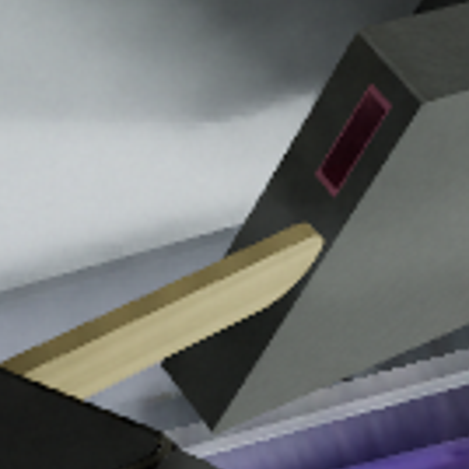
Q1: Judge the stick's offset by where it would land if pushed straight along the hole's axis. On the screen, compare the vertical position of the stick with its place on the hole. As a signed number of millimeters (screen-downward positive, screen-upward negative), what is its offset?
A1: +8.1 mm

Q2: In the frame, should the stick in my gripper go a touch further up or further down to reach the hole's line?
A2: up

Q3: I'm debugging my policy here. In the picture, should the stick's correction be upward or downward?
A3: Upward

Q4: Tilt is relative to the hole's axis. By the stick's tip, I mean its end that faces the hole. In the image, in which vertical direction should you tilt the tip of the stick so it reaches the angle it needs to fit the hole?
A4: Down

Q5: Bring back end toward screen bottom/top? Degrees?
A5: Toward screen top, 4.2°

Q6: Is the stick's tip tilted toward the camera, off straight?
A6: No.

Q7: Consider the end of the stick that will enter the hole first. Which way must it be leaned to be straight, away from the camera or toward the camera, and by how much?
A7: Toward the camera, 2.3°

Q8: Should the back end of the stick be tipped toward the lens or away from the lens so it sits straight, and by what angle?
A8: Away from the lens, 2.3°
